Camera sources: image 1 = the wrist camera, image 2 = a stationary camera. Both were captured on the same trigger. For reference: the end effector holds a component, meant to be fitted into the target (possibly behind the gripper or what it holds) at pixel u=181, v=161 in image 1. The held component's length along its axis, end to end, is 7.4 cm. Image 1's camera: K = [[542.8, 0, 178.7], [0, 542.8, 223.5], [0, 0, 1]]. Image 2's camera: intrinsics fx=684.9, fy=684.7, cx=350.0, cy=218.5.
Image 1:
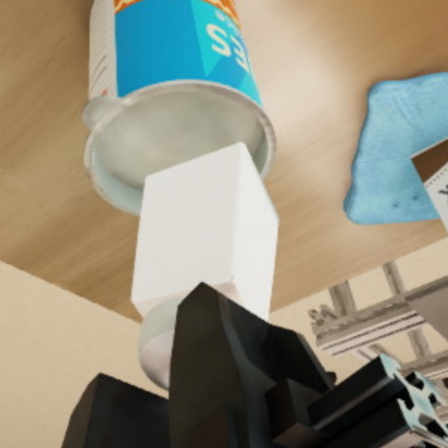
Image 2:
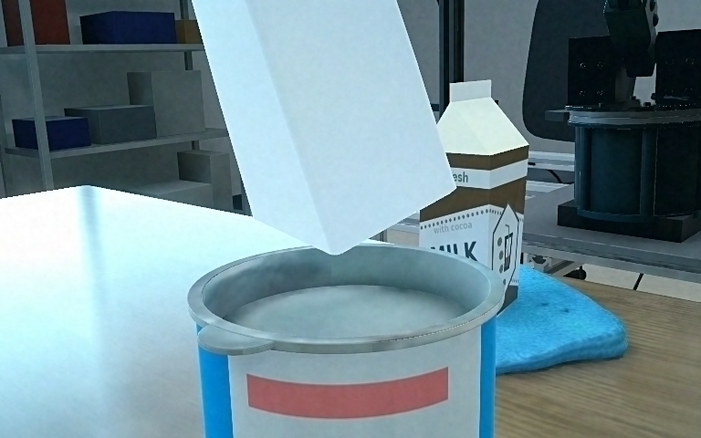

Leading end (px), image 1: (210, 197)
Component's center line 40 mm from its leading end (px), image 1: (203, 277)
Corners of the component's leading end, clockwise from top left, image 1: (139, 174), (247, 139), (279, 219), (179, 247)
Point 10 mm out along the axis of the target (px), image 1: (183, 182)
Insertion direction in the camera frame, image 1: [-0.09, -0.79, 0.61]
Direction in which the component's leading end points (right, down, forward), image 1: [0.10, -0.60, 0.80]
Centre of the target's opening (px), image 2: (345, 283)
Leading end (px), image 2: (349, 205)
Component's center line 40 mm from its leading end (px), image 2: (295, 29)
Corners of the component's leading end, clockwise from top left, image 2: (250, 219), (360, 161), (459, 190), (335, 263)
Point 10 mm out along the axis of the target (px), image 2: (344, 238)
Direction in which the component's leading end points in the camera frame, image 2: [0.27, 0.87, 0.43]
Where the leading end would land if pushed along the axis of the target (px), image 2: (351, 270)
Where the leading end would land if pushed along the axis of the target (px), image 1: (205, 164)

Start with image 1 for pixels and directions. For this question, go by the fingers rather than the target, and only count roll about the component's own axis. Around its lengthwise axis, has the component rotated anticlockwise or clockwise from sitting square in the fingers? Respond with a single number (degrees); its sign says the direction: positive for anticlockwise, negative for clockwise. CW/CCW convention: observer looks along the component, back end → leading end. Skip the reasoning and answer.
-31

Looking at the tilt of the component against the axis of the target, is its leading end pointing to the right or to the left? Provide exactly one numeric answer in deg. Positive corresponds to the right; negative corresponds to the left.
9

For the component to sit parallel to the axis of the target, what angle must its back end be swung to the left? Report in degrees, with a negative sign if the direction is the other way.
-9

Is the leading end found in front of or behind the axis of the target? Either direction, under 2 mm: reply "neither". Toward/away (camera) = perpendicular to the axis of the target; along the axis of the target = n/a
Behind

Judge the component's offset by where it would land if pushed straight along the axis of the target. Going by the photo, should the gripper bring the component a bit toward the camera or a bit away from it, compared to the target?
A bit toward the camera, 3.6 mm.

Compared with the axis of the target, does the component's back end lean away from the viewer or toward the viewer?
Toward
